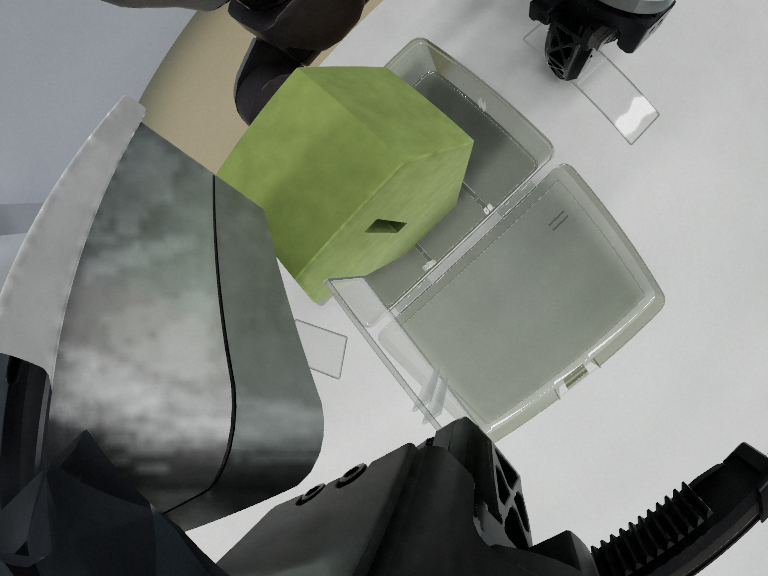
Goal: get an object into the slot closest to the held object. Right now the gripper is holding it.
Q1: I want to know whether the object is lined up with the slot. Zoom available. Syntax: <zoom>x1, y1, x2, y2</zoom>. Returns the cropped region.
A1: <zoom>160, 70, 520, 430</zoom>
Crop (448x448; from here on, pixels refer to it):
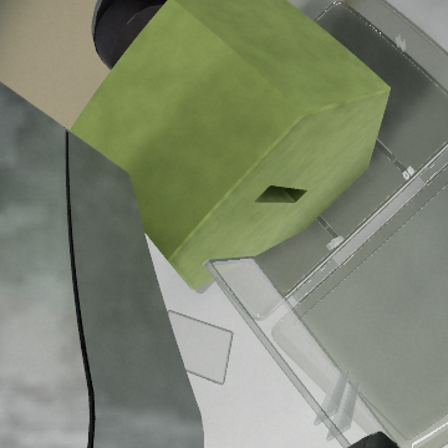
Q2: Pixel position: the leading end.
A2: (231, 259)
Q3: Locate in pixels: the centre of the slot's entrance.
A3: (284, 195)
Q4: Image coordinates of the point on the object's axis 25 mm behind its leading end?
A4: (281, 324)
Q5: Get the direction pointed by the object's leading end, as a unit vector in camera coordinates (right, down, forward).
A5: [-0.60, -0.79, 0.11]
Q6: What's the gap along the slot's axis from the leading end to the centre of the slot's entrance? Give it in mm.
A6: 7.2 mm
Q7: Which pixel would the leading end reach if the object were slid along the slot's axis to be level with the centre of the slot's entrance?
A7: (216, 242)
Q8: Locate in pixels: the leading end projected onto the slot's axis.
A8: (298, 210)
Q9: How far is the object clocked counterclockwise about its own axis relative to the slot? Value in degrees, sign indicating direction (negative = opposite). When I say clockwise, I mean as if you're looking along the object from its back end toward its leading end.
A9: -6
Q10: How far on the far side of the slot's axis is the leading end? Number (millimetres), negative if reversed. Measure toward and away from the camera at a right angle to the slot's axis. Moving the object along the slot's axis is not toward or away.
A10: -14.9
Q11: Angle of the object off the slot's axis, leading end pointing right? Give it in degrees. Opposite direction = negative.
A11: 4
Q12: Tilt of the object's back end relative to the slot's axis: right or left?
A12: Left
